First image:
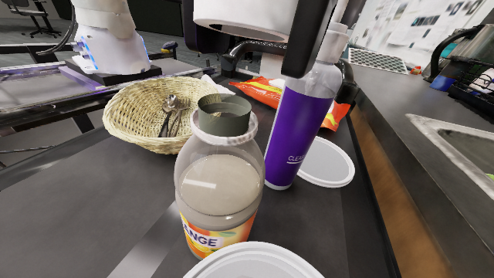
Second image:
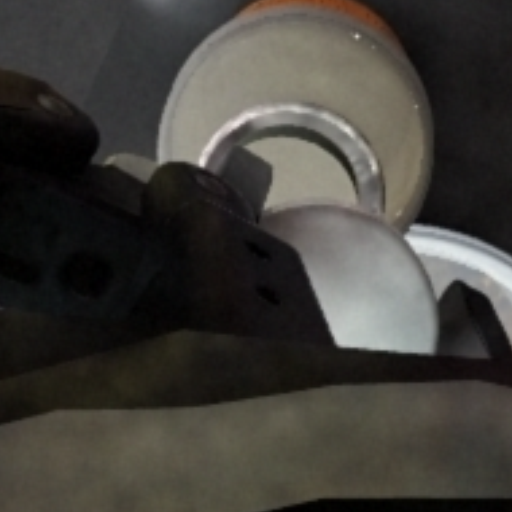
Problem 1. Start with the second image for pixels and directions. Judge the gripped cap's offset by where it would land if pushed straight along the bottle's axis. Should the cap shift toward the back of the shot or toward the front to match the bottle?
Toward the front

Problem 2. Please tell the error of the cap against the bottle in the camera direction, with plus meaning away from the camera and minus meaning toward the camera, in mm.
+6.8 mm

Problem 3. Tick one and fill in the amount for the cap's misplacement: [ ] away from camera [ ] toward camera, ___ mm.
Away from camera, 6.8 mm

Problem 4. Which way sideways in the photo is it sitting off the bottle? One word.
right

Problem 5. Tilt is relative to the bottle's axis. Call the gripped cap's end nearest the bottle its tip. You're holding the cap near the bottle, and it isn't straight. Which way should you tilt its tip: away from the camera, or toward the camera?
toward

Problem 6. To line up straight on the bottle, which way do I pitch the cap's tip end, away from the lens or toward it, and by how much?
Toward the lens, 9°

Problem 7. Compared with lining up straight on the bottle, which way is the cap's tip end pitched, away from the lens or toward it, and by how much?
Away from the lens, 9°
